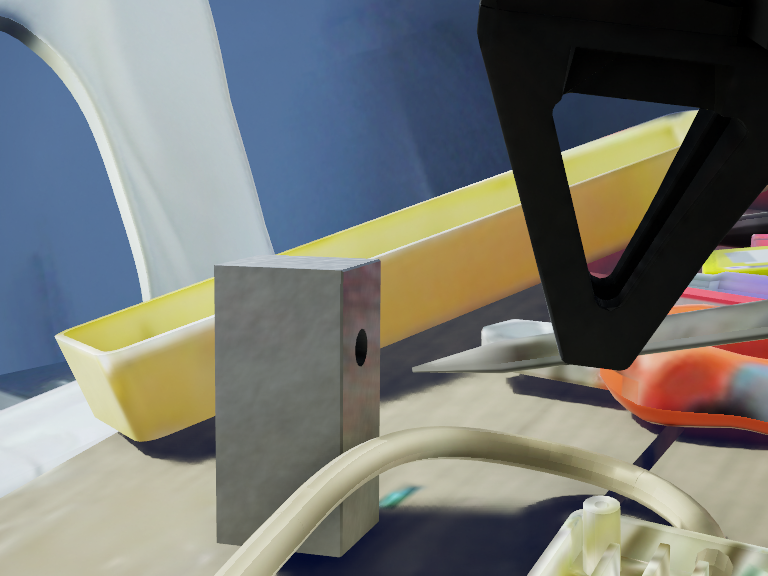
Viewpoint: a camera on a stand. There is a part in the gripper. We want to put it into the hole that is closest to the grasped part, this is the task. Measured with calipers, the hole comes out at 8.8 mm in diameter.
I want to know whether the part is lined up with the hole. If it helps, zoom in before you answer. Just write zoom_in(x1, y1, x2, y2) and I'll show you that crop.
zoom_in(310, 220, 550, 460)
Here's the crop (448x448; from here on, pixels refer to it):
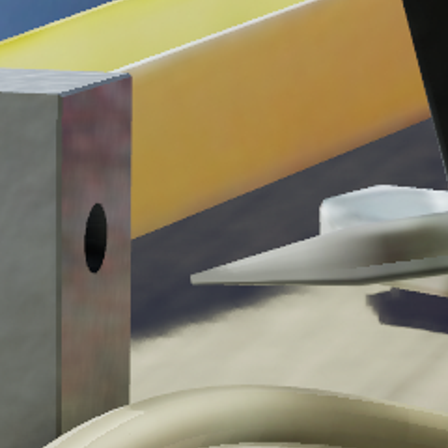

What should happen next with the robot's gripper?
Swing the part's rear end 12° down in the image and 8° closer to the camera, pivoting on its leading end. Shift the part 4.2 mm up in the image and 3.2 mm farther from the camera. Then guide it straight in.
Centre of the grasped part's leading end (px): (191, 279)
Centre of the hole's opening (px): (96, 238)
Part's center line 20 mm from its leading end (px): (357, 255)
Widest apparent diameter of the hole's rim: 71 px
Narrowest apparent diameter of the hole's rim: 22 px
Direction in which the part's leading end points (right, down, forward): [-0.98, 0.15, 0.14]
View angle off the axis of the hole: 72°
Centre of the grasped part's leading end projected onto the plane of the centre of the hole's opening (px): (85, 272)
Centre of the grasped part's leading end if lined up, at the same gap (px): (200, 244)
